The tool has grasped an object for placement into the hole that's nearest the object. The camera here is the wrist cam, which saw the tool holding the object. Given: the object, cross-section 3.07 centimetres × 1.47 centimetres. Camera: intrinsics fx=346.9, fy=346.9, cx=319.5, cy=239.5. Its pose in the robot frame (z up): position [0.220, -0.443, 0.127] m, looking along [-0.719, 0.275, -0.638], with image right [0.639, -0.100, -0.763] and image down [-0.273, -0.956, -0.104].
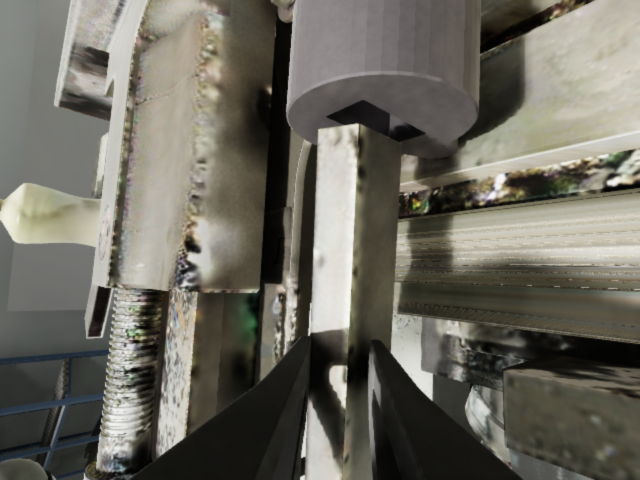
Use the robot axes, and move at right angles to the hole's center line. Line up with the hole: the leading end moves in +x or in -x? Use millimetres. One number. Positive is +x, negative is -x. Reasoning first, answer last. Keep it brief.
Move right ≈ 4.7 mm, along [0.71, -0.18, -0.68]
Move away from the camera ≈ 2.4 mm, along [-0.66, 0.17, -0.74]
x: 4.7 × 0.71 + 2.4 × -0.66 = 1.8 mm
So: 1.8
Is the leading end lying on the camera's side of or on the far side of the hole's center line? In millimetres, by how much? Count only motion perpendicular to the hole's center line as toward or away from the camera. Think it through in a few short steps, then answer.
Leading end at [363, 136], hole at [378, 125]
Gap along the axis ≈ 4.8 mm
Pushed straight in, it lands at [363, 122]
Its miss has a component of 3.1 px towards the camera
Scale that way ≈ 1.29 px/mm
Offset = 3.1 / 1.29 = 2.4 mm
So: Camera's side, 2.4 mm
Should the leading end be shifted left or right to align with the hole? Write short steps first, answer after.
Leading end at [363, 136], hole at [378, 125]
Gap along the axis ≈ 4.8 mm
Pushed straight in, it lands at [363, 122]
Its miss has a component of 14.3 px left
Scale that way ≈ 3.04 px/mm
Offset = 14.3 / 3.04 = 4.7 mm
So: Right
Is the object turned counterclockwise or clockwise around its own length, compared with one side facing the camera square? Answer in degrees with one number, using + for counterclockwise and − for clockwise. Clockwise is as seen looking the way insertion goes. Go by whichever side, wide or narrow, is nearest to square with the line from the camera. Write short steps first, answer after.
Across its leading end, its midline runs from [344, 138] to [383, 134]
Square to the camera, that would run from [340, 136] to [385, 136]
So it's rolled about 30° counterclockwise
So: 30
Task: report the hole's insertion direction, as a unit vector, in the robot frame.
[0.24, 0.97, 0.00]
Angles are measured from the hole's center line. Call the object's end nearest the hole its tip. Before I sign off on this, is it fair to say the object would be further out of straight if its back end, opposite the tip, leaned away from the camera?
Yes
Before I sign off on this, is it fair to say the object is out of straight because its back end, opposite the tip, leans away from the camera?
Yes
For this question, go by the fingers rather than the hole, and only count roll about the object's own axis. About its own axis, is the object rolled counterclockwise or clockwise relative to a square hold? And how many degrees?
Counterclockwise, 33 degrees
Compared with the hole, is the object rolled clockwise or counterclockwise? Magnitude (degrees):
Clockwise, 14 degrees
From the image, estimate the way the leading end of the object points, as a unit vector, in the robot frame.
[0.35, 0.93, 0.12]
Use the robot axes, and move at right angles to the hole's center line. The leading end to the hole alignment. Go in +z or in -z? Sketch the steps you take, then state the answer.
Move right ≈ 4.7 mm, along [0.71, -0.18, -0.68]
Move away from the camera ≈ 2.4 mm, along [-0.66, 0.17, -0.74]
z: 4.7 × -0.68 + 2.4 × -0.74 = -5.0 mm
So: -z
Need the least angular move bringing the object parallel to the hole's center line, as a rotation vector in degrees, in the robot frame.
[-7, 2, 6]
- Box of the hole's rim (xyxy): [325, 99, 427, 145]
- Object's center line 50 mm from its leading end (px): [355, 287]
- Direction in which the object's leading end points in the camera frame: [0.04, -1.00, -0.07]
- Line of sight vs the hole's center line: 66 degrees
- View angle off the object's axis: 77 degrees
